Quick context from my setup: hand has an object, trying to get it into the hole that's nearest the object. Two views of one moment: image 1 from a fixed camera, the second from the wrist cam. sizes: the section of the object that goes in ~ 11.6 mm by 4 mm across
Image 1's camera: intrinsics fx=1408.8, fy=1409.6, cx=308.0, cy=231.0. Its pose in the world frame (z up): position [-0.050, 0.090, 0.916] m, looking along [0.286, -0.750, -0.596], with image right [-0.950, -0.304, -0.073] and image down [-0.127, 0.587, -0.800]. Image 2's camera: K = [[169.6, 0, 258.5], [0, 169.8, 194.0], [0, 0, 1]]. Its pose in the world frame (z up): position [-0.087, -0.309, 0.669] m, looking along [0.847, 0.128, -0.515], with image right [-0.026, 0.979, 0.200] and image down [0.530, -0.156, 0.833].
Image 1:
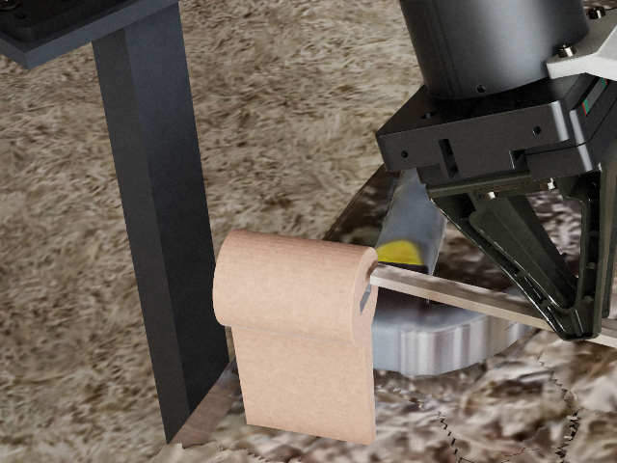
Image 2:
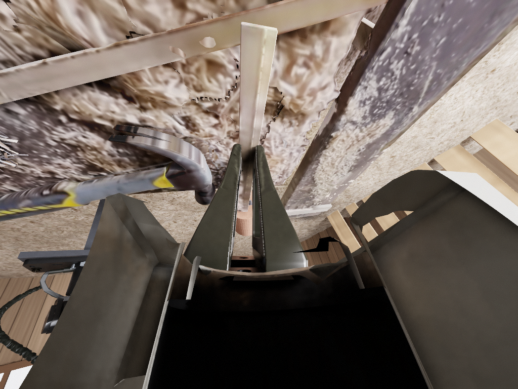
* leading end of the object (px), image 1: [373, 273]
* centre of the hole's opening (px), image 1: [365, 296]
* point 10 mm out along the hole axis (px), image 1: [391, 300]
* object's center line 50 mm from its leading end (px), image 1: [501, 304]
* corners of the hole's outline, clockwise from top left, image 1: [370, 280], [370, 291], [361, 312], [360, 302]
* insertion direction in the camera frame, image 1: [-0.95, -0.13, 0.29]
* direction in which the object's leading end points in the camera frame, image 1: [-0.91, -0.22, 0.34]
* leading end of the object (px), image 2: [242, 210]
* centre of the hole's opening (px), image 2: [244, 203]
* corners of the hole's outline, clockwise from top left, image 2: [238, 202], [250, 200], [251, 204], [239, 206]
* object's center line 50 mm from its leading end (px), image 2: [245, 179]
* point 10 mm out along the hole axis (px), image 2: [244, 198]
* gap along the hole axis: 2.3 mm
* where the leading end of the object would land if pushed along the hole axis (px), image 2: [242, 211]
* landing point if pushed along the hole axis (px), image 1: [367, 272]
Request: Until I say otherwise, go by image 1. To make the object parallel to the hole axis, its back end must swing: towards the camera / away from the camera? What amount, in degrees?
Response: away, 3°
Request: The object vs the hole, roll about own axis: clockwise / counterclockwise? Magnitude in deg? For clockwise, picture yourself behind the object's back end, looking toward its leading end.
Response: clockwise, 12°
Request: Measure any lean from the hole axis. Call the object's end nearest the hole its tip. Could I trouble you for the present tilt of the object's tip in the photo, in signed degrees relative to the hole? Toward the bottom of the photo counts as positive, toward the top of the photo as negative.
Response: -6°
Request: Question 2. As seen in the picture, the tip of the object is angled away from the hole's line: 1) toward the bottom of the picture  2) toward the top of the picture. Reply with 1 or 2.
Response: 2
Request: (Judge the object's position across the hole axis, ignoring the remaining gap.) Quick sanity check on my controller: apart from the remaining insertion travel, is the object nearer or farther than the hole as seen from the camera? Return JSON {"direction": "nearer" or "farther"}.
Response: {"direction": "nearer"}
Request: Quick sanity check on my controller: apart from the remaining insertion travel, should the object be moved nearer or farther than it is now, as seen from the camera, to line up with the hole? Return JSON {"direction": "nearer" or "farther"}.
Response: {"direction": "farther"}
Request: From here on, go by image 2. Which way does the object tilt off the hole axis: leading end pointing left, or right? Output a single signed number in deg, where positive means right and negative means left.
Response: -6
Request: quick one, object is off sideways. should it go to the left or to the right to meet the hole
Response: to the right
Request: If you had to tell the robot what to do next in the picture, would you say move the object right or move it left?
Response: I'd say move it right.
